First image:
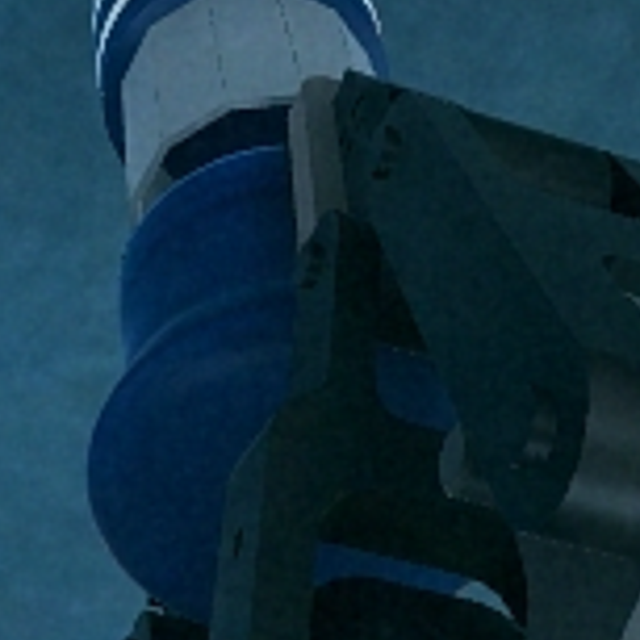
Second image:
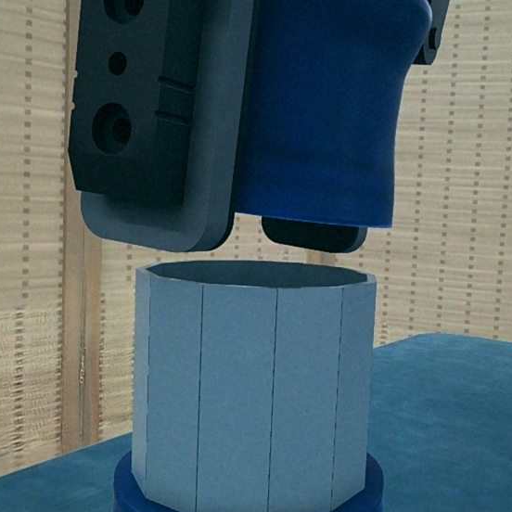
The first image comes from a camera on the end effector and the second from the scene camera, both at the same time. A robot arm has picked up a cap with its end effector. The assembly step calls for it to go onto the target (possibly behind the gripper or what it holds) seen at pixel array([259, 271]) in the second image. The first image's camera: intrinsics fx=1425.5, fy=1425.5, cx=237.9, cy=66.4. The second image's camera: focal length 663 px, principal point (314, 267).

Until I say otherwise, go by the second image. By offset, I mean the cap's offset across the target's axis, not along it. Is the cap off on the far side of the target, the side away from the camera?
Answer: Yes
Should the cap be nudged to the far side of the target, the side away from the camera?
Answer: No
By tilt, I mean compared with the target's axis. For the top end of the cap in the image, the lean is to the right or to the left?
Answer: right
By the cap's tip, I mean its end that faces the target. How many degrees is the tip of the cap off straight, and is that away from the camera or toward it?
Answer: 2°, away from the camera
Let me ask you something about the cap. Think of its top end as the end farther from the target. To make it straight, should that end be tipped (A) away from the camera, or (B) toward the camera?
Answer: A
